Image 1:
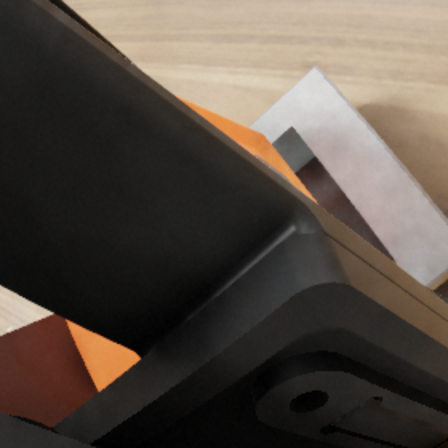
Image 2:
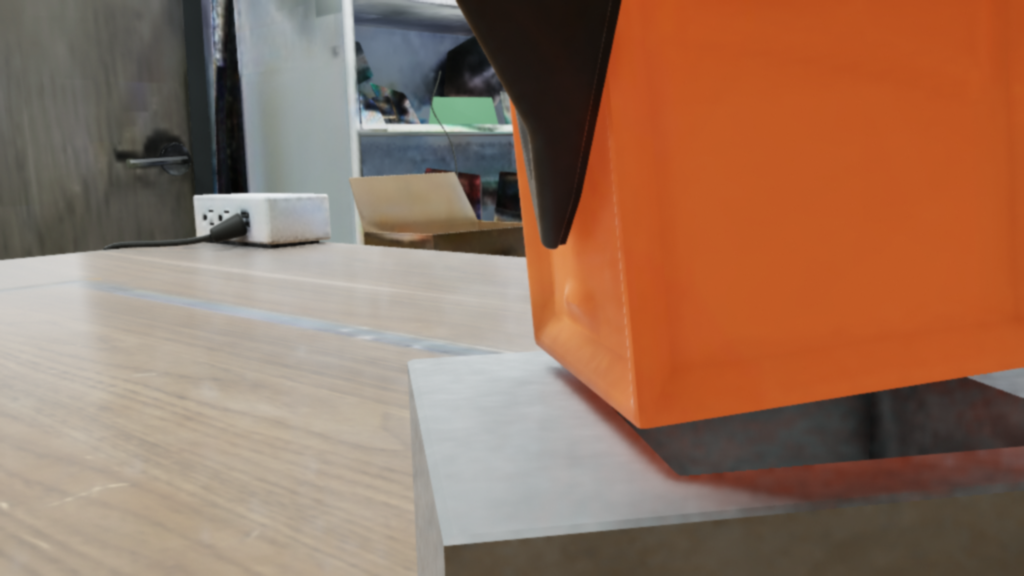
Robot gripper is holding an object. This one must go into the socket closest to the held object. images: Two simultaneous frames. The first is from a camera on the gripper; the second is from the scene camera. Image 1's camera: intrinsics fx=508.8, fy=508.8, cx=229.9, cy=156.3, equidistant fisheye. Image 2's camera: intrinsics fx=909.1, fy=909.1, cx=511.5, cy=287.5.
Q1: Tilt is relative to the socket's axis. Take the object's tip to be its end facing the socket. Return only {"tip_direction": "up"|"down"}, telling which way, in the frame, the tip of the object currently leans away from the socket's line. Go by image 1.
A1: {"tip_direction": "up"}

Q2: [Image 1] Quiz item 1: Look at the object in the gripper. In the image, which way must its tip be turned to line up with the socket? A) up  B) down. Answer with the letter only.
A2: B

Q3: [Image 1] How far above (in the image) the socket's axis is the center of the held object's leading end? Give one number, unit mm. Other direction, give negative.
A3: -3.7

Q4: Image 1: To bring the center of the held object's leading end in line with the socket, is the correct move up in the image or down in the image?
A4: Up

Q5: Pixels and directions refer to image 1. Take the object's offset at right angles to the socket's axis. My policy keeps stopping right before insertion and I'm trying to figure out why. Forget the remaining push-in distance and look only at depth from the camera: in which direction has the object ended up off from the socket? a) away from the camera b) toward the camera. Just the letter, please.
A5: a

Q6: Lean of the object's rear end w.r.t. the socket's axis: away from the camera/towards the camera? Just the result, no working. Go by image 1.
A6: Away

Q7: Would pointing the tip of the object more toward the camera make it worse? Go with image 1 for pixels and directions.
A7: Yes

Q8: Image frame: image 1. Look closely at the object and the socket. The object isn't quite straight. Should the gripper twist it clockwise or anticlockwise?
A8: clockwise

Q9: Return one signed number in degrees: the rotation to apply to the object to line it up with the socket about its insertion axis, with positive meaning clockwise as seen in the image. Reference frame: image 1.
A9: 2
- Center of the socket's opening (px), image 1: [274, 246]
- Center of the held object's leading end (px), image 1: [250, 256]
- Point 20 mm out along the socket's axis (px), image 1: [244, 243]
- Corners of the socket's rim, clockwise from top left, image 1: [173, 230], [292, 125], [397, 264], [254, 367]
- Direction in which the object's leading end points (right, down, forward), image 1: [0.55, 0.18, 0.82]
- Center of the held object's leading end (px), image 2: [759, 351]
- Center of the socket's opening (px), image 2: [799, 393]
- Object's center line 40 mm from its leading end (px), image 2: [739, 62]
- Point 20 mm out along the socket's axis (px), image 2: [801, 253]
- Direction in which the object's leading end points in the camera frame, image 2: [0.11, 0.99, 0.14]
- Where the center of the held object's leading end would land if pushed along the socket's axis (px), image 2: [758, 395]
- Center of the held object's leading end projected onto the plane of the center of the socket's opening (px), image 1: [259, 257]
